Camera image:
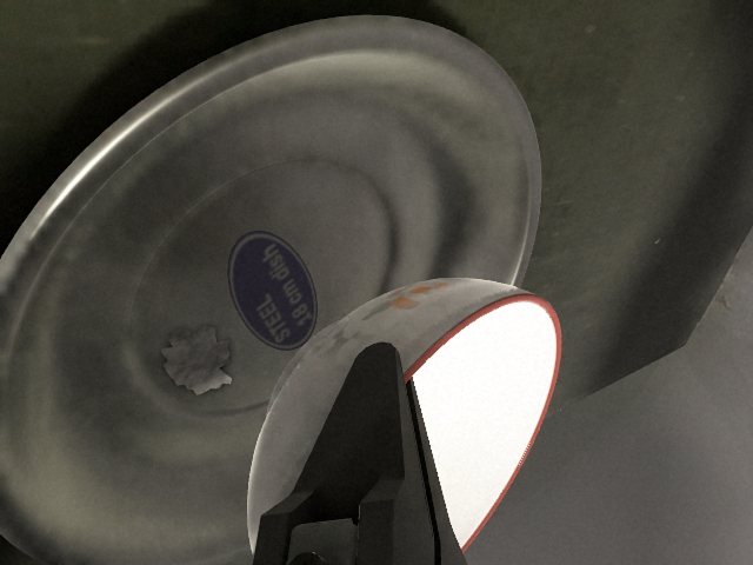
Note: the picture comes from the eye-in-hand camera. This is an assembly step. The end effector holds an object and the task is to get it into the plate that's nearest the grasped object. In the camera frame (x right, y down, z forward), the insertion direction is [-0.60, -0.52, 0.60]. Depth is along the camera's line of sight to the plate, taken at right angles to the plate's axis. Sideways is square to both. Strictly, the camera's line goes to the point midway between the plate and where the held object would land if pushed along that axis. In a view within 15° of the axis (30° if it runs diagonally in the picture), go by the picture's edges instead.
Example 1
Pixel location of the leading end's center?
[329, 387]

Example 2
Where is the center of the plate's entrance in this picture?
[323, 345]

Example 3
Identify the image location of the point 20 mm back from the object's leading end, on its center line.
[387, 432]

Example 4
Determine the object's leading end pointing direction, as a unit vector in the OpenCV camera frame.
[-0.71, -0.42, 0.56]

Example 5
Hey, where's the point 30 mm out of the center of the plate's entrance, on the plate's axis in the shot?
[396, 421]

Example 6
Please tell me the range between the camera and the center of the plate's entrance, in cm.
17.1 cm

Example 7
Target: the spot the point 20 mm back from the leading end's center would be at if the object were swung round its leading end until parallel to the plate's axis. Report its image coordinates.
[378, 441]

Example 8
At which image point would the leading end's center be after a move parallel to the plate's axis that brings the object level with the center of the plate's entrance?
[308, 364]

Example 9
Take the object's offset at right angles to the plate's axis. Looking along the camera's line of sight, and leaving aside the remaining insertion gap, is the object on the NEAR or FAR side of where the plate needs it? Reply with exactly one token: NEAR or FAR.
FAR

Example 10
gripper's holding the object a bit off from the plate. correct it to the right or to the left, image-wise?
to the right

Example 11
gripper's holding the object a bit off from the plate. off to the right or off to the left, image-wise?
to the left
